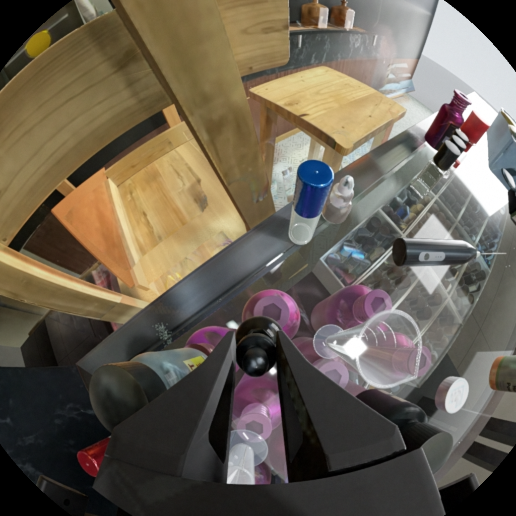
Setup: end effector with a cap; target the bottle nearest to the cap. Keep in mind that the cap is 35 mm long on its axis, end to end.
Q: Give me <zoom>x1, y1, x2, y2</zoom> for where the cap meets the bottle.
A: <zoom>200, 310, 300, 410</zoom>
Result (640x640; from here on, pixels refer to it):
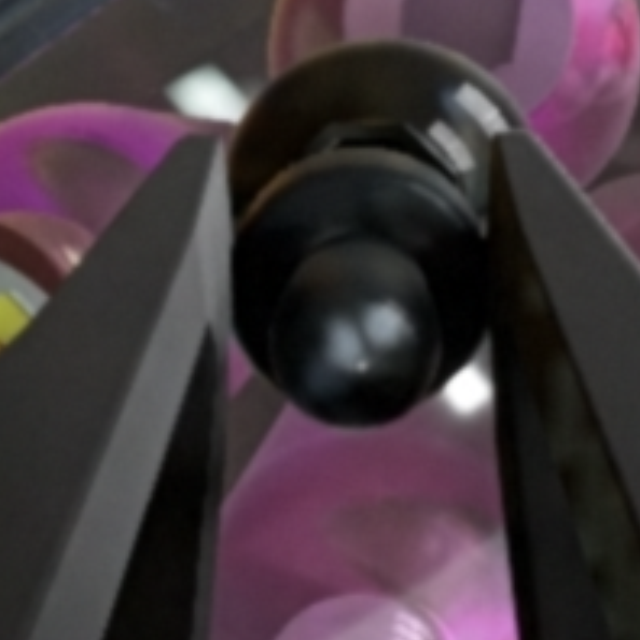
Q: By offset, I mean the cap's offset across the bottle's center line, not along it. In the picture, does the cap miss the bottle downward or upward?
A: It misses downward in the picture.
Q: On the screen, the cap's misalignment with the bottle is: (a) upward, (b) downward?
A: (b) downward
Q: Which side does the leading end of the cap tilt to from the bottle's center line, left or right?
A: Left
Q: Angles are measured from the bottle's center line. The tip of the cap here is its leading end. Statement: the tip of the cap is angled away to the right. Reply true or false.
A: false
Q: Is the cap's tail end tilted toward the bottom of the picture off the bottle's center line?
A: Yes
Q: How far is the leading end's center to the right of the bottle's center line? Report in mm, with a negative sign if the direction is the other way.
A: 0
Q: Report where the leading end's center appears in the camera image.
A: [360, 265]
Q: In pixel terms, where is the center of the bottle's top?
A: [366, 210]
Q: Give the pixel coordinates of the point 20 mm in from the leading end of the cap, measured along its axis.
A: [356, 318]
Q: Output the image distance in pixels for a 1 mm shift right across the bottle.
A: 11.2
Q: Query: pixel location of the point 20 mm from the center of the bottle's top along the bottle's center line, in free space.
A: [348, 224]
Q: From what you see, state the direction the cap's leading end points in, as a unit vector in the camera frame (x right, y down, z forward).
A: [0.01, 0.22, 0.98]
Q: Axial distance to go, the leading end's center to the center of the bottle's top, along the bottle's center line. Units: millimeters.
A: Hard to tell from nearly end-on: probably 0 to 7 mm. A look from the side would help.
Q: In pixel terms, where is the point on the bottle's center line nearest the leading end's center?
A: [365, 211]
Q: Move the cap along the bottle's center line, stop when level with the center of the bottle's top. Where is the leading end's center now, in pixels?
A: [361, 264]
